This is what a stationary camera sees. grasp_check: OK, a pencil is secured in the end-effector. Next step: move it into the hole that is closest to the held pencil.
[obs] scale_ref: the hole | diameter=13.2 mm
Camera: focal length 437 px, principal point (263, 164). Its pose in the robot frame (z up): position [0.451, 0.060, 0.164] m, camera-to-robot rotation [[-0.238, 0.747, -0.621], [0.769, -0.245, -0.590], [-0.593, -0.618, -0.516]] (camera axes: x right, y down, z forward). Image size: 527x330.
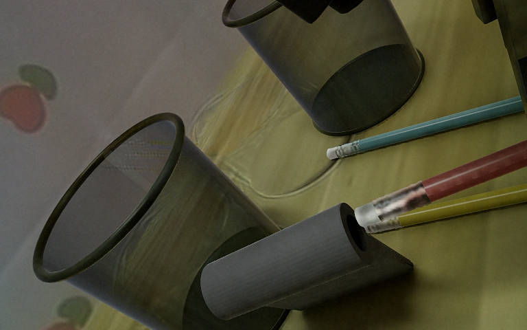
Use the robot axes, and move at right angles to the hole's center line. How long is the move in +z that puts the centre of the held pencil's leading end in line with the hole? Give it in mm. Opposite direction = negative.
-4
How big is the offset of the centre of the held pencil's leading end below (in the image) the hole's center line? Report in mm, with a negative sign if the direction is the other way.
-4
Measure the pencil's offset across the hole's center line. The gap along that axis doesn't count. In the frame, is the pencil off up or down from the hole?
up
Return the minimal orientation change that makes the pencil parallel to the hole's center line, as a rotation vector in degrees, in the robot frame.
[4, 1, 0]
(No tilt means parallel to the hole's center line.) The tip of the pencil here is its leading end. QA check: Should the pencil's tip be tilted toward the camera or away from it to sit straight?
The tip should be tilted 3° away from the camera.
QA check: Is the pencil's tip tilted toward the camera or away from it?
The tip is tilted 3° toward the camera.
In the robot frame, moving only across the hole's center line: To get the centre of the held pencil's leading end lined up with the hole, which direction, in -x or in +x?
+x
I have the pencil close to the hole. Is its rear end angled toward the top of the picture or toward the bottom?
Bottom
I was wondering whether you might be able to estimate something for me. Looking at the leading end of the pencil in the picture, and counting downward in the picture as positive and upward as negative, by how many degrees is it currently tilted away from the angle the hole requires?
-2°
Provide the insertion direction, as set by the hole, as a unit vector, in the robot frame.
[0.27, -0.96, 0.00]
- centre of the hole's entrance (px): (356, 232)
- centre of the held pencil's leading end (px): (357, 218)
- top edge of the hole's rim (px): (348, 214)
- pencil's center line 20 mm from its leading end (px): (417, 195)
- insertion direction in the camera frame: [-0.80, 0.44, 0.40]
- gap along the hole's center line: 3 mm
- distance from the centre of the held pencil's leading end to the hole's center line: 4 mm
